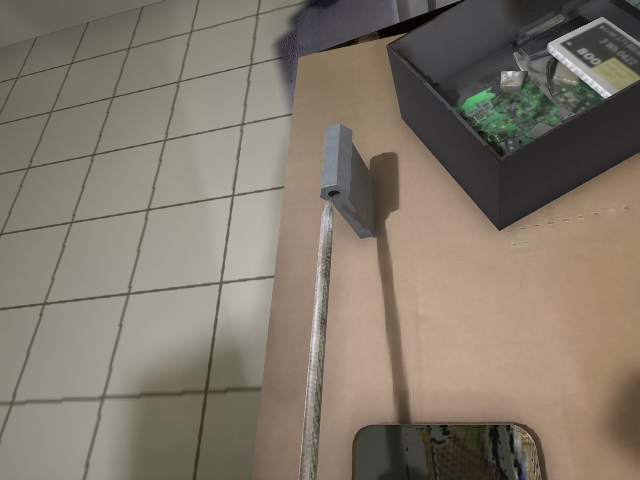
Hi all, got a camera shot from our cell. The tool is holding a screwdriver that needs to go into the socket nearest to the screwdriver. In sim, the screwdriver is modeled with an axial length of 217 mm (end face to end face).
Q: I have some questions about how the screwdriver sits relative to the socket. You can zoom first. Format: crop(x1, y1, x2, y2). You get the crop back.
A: crop(280, 180, 380, 280)
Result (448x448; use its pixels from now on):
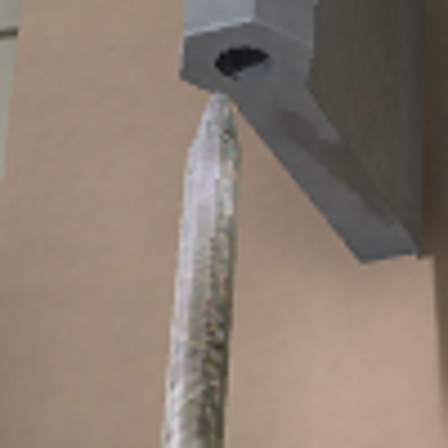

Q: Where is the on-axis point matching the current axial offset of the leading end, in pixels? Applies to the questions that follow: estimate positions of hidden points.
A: (243,99)

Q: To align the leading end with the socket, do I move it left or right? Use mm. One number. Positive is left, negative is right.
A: -2.5

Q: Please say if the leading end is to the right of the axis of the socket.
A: no

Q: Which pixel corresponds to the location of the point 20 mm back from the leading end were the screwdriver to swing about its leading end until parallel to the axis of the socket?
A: (207,266)

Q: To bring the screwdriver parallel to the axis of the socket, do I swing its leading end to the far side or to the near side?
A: near side

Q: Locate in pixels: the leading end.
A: (219,98)

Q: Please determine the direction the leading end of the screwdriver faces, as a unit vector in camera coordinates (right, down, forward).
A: [0.06, -0.77, 0.64]

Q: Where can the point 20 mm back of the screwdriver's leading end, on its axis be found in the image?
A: (208,247)

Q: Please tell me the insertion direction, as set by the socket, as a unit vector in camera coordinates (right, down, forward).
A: [0.06, -0.86, 0.51]

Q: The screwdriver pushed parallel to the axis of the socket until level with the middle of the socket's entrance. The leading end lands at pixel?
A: (221,63)

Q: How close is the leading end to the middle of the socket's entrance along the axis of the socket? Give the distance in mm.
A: 4.4 mm

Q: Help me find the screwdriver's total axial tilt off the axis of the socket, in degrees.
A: 9
